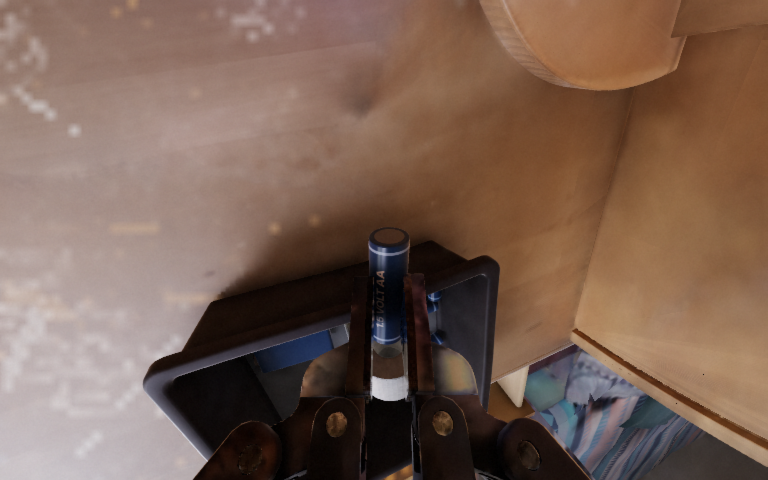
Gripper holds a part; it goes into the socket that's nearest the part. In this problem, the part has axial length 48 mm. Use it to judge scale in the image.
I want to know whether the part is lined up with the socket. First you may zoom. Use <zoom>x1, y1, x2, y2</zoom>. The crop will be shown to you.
<zoom>320, 190, 520, 390</zoom>
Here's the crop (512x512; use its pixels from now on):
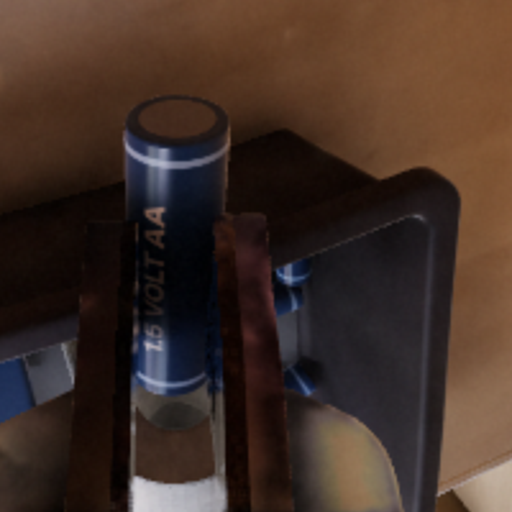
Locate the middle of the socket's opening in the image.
(175, 387)
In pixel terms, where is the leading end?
(170, 366)
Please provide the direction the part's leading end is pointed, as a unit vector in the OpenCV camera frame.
[-0.01, 0.87, 0.50]
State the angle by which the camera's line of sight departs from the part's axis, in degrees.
42
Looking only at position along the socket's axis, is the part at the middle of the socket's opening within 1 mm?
No
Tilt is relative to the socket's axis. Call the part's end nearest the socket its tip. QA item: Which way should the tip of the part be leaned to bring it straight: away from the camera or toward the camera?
The tip should be leaned 13° away from the camera.
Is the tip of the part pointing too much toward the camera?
Yes
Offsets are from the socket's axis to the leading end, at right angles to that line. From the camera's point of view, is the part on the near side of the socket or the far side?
The near side.
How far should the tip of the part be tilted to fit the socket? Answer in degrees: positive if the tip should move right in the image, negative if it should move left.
+4°
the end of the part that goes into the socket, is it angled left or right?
left
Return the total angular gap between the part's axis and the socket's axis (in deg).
14
